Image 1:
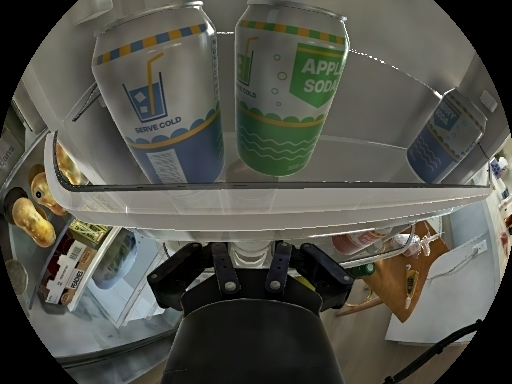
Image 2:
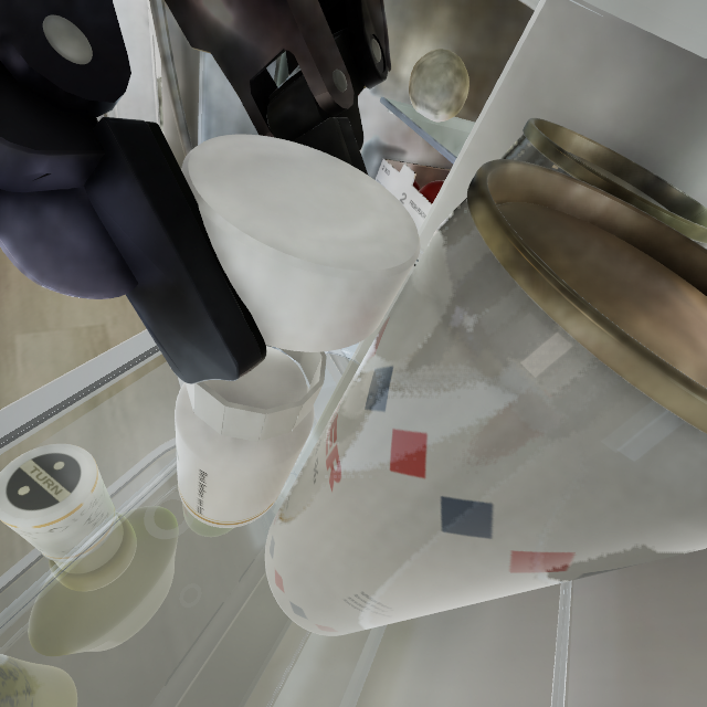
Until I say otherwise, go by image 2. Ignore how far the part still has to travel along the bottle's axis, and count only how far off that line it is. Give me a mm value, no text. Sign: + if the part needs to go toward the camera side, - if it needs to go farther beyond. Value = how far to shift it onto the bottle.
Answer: -1.5
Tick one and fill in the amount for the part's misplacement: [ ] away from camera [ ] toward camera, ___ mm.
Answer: Toward camera, 1.5 mm
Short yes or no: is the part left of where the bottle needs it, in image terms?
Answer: No
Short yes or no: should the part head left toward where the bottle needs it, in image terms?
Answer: Yes
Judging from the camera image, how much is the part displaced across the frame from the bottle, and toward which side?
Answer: 2.2 mm toward the right
